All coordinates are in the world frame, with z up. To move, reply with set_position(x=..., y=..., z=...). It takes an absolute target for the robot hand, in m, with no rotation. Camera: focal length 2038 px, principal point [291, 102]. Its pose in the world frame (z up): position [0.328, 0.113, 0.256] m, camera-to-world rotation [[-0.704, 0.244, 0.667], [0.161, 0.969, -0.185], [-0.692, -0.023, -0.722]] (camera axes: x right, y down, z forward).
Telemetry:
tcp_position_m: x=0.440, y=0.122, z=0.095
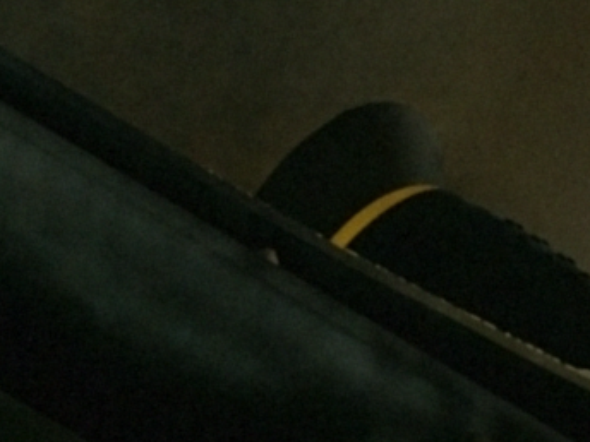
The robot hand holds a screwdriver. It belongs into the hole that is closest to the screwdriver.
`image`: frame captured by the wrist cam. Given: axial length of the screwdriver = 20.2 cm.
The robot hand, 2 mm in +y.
set_position(x=0.440, y=0.124, z=0.095)
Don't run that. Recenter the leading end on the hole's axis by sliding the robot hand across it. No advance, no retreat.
set_position(x=0.440, y=0.122, z=0.095)
